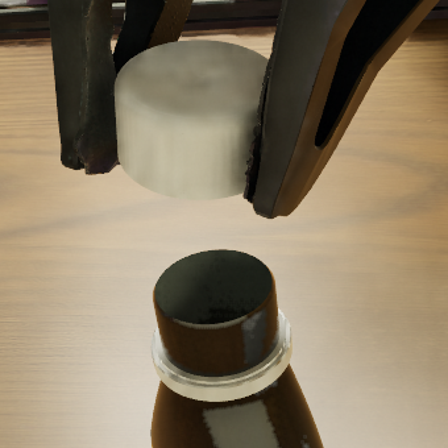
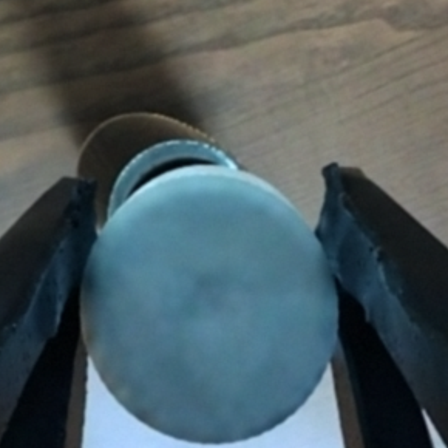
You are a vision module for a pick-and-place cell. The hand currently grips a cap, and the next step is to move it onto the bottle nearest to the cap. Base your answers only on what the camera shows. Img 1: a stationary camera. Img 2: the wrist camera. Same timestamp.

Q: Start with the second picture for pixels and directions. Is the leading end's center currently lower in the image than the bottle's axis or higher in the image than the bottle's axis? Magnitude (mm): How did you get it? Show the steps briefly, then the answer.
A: Leading end at (208, 279), bottle at (189, 227)
Gap along the axis ≈ 30.4 mm
Pushed straight on, it lands at (188, 240)
Its miss has a component of 12.6 px toward the bottom of the picture
Scale that way ≈ 5.74 px/mm
Offset = 12.6 / 5.74 = 2.2 mm
=> lower, 2.2 mm
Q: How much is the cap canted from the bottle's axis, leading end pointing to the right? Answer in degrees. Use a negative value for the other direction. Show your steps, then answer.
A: Leading end at (208, 279)
10 mm back along its center line: (207, 297)
If it were straight, that would be at (218, 297)
The difference has a component of 10.6 px to the left
At about 8.21 px/mm, that's 10.6 / 8.21 = 1.3 mm
Its back end leans asin(1.3 / 10) = 7° that way, so its leading end points to the right
=> 7
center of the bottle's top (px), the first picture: (213, 285)
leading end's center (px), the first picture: (200, 150)
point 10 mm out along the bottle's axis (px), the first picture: (207, 245)
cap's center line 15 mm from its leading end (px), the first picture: (199, 80)
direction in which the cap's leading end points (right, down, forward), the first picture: [-0.03, 0.77, 0.64]
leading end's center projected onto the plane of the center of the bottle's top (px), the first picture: (218, 278)
